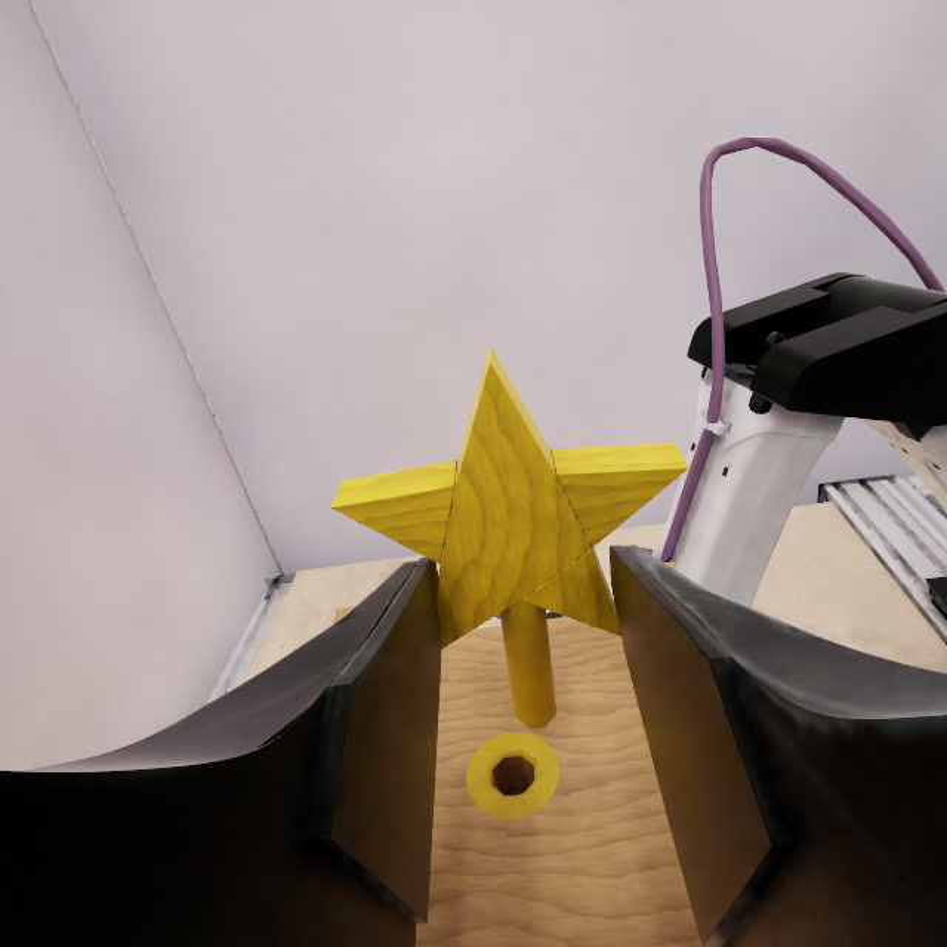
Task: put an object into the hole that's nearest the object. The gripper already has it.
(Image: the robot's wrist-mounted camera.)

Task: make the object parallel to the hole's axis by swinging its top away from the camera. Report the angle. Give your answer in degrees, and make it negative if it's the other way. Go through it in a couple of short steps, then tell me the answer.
If it were straight, the object would be seen about 40° from end-on
It's seen about 41° from end-on
Its top leans 41 - 40 = 1° away from the camera, so its leading end points towards the camera
Answer: -1

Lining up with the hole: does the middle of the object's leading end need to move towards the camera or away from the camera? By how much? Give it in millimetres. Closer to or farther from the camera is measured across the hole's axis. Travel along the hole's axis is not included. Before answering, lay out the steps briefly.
Leading end at [536, 716], hole at [512, 772]
Gap along the axis ≈ 15.2 mm
Pushed straight in, it lands at [545, 755]
Its miss has a component of 7.7 px away from the camera
Scale that way ≈ 3.48 px/mm
Offset = 7.7 / 3.48 = 2.2 mm
Answer: 2.2 mm towards

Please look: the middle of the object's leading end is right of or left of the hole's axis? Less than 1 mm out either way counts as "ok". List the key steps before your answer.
Leading end at [536, 716], hole at [512, 772]
Gap along the axis ≈ 15.2 mm
Pushed straight in, it lands at [545, 755]
Its miss has a component of 36.2 px right
Scale that way ≈ 3.92 px/mm
Offset = 36.2 / 3.92 = 9.2 mm
Answer: Right
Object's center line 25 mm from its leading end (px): [526, 639]
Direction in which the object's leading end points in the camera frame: [0.14, 0.88, 0.46]
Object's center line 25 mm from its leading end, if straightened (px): [519, 642]
